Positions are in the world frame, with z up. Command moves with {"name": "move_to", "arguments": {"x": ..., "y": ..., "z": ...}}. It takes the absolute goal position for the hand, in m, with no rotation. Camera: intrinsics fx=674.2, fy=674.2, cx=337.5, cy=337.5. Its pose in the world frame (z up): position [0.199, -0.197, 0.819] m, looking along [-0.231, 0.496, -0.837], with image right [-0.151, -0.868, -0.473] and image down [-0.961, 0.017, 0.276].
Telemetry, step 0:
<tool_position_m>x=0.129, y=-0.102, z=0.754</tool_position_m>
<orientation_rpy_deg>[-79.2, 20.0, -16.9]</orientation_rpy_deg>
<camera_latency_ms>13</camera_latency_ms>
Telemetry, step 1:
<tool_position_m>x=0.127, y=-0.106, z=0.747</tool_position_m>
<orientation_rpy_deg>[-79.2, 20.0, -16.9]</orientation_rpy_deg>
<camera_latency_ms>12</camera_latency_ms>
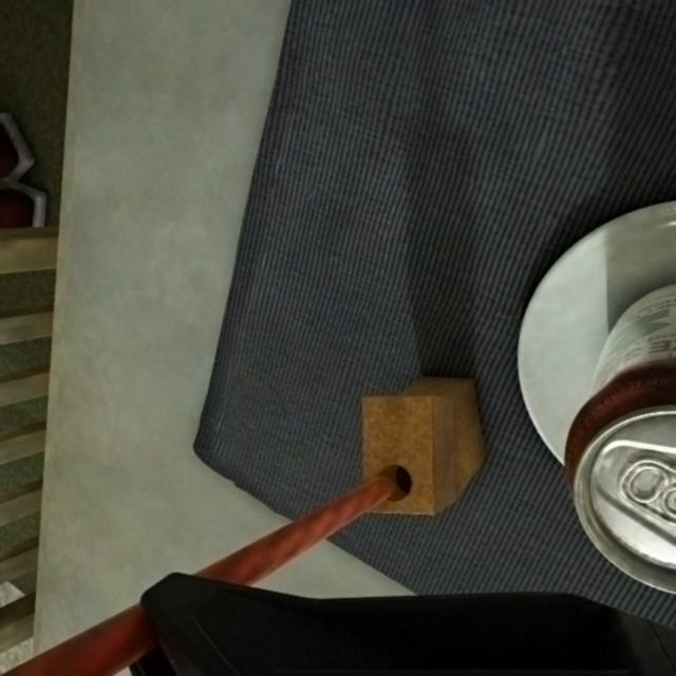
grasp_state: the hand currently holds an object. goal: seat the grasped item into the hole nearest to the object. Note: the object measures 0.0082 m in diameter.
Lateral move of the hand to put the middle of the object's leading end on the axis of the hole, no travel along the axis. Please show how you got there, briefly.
Now at x=0.127, y=-0.106, z=0.747
Move by x=0.001, y=-0.002, z=-0.001
x: 0.127 + 0.001 = 0.128
y: -0.106 - 0.002 = -0.108
z: 0.747 - 0.001 = 0.746
=> {"name": "move_to", "arguments": {"x": 0.128, "y": -0.108, "z": 0.746}}
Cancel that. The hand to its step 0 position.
{"name": "move_to", "arguments": {"x": 0.129, "y": -0.102, "z": 0.754}}
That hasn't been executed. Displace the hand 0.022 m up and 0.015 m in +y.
{"name": "move_to", "arguments": {"x": 0.127, "y": -0.091, "z": 0.769}}
